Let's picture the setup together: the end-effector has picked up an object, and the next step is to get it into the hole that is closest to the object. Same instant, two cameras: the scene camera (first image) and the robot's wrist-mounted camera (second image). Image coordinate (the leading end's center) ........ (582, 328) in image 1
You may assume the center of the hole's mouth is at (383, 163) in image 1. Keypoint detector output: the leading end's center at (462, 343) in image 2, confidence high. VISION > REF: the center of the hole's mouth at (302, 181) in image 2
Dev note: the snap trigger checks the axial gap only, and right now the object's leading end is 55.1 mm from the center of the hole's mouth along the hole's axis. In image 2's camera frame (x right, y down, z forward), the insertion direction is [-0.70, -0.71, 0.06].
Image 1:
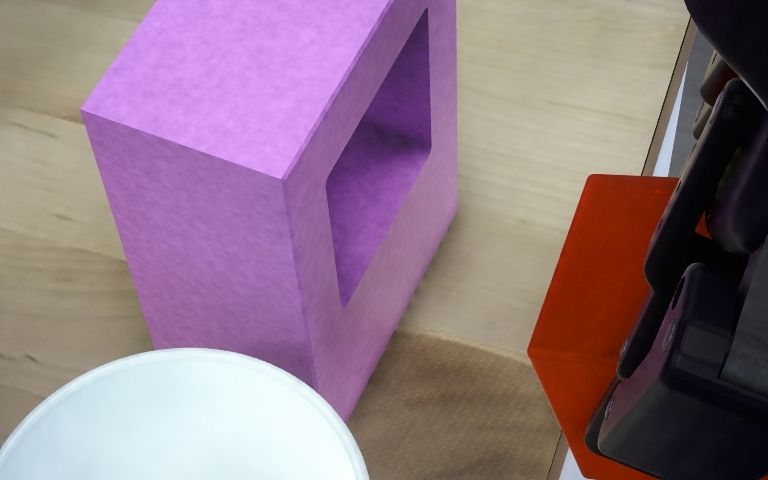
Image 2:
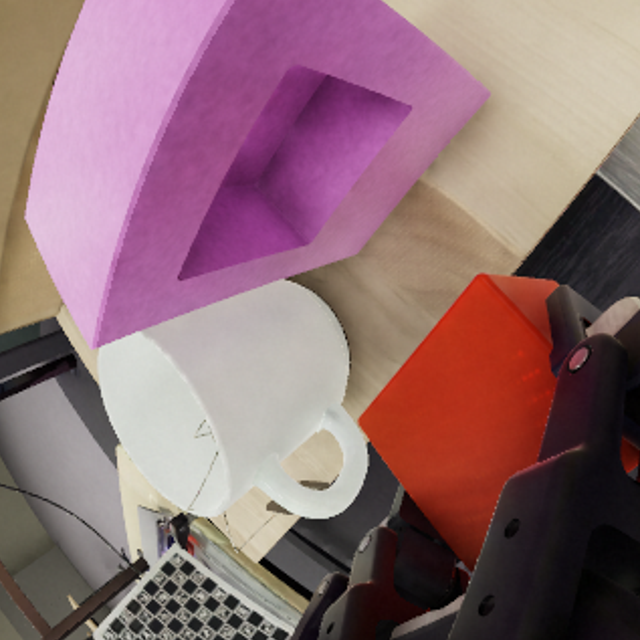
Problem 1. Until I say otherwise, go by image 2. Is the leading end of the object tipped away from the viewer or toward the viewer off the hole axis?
away
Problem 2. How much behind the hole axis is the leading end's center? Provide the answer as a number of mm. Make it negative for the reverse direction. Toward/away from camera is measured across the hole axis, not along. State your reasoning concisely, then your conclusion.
Image 2: leading end at (462, 343), hole at (302, 181)
Image 1: leading end at (582, 328), hole at (383, 163)
Let g be the gap along the axis, d the offset away from image 2's camera, and s the offset to the right in image 2
s ≈ 0.4 mm
In image 2 it looks 60.5 mm out along the axis: 0.89 g + 0.45 d = 60.5
In image 1 it looks 21.5 mm across the axis (down is positive): 0.87 d - 0.5 s = 21.5
Solving: g = 55.4 mm, d = 24.9 mm
Answer: 24.9
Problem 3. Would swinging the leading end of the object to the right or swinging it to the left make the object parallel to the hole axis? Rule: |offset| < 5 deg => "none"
none
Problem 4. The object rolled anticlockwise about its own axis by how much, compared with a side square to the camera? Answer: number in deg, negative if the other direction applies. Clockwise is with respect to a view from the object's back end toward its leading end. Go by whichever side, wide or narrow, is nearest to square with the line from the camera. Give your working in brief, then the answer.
Across its leading end, its midline runs from (410, 400) to (522, 273)
Square to the camera, that would run from (392, 402) to (531, 282)
So it's rolled about 25° anticlockwise
Answer: 25
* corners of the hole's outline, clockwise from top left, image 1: (427, 4), (431, 149), (341, 315), (324, 180)
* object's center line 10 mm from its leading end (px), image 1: (623, 331)
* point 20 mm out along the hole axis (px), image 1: (461, 190)
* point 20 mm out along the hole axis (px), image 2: (356, 237)
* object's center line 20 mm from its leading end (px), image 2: (509, 397)
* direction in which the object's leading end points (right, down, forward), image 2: [-0.60, -0.70, 0.39]
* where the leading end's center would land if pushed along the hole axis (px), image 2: (329, 207)
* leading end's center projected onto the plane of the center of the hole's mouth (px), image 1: (369, 252)
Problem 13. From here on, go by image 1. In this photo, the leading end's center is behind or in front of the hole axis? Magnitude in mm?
13.6 mm behind
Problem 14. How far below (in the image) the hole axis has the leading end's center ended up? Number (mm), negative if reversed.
21.1
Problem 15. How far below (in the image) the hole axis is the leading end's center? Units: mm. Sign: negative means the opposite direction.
21.1
